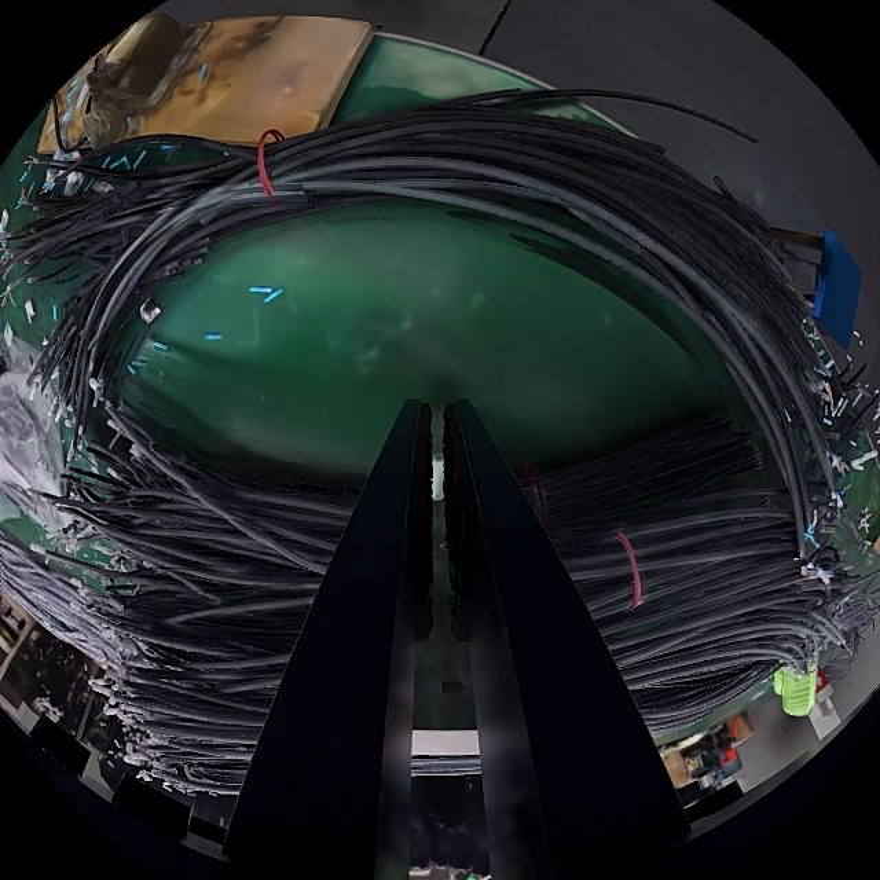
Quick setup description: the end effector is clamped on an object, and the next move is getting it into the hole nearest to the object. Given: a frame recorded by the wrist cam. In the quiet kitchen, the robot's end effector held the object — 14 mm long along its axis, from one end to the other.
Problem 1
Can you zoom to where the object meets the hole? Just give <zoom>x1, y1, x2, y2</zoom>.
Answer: <zoom>360, 420, 520, 580</zoom>
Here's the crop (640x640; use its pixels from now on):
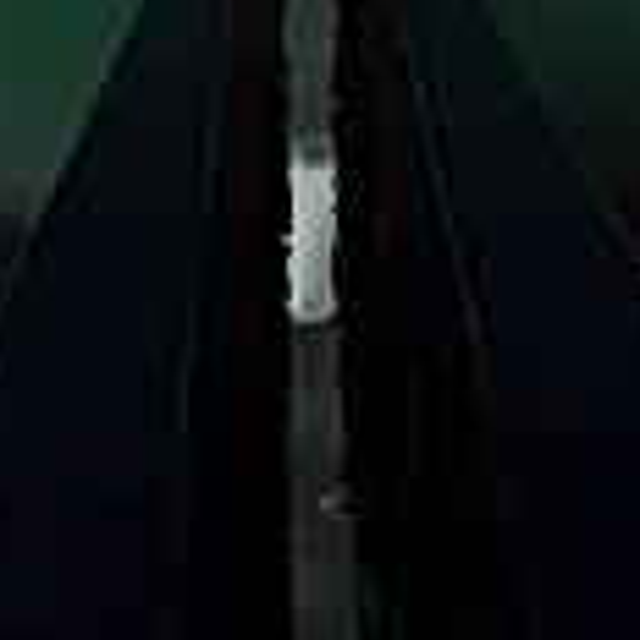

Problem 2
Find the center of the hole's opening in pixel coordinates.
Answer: (357,508)

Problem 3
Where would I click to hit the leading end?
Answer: (306,327)

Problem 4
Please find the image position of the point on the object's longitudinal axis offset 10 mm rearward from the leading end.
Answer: (309,196)

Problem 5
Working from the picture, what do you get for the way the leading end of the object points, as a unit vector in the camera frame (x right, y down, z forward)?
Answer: [-0.02, 0.93, 0.36]

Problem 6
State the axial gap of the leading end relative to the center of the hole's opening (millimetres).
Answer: 8.7 mm

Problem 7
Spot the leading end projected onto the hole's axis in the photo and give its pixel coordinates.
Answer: (361,412)

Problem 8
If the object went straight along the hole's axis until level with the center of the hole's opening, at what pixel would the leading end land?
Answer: (305,422)

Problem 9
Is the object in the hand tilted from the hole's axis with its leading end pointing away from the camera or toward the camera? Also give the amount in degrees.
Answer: toward, 6°

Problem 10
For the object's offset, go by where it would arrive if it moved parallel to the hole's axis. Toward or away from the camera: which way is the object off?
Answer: Away from the camera

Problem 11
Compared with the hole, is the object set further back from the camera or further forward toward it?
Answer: Further back
